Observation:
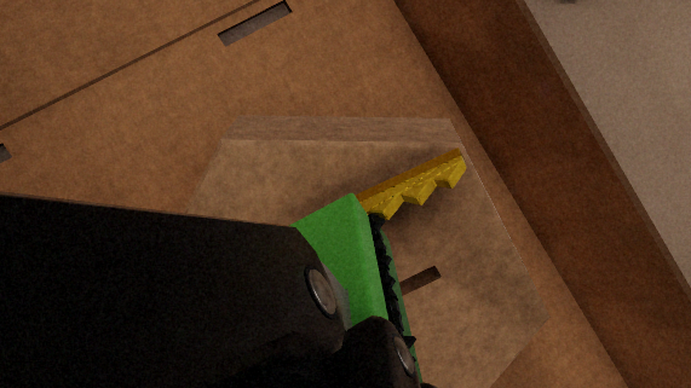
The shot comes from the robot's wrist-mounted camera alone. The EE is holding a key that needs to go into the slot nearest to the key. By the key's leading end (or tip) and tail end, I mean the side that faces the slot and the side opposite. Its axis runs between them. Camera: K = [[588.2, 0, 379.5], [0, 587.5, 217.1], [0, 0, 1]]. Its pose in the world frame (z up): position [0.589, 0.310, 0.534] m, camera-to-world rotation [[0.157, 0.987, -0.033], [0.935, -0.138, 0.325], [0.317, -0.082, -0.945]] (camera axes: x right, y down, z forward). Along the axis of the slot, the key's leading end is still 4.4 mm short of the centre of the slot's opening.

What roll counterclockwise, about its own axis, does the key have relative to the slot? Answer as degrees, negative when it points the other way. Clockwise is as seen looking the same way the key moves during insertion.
-1

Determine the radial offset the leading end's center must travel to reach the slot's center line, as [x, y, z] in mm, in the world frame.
[27.1, -2.2, -15.4]

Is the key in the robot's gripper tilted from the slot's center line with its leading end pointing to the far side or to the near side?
near side

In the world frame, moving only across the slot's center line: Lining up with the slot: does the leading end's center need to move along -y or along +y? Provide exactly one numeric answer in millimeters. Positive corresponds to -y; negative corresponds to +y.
2.2
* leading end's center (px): [350, 203]
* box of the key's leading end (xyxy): [246, 146, 464, 253]

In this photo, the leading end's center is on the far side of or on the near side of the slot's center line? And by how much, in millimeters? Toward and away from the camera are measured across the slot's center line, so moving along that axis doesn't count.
near side, 31.2 mm

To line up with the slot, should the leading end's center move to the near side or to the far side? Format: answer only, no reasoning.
far side
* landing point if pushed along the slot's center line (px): [350, 195]

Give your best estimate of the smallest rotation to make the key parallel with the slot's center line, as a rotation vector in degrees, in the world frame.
[-2, -9, -3]
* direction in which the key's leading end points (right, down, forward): [-0.02, -0.57, 0.82]
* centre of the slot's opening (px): [342, 317]
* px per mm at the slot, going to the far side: 3.6
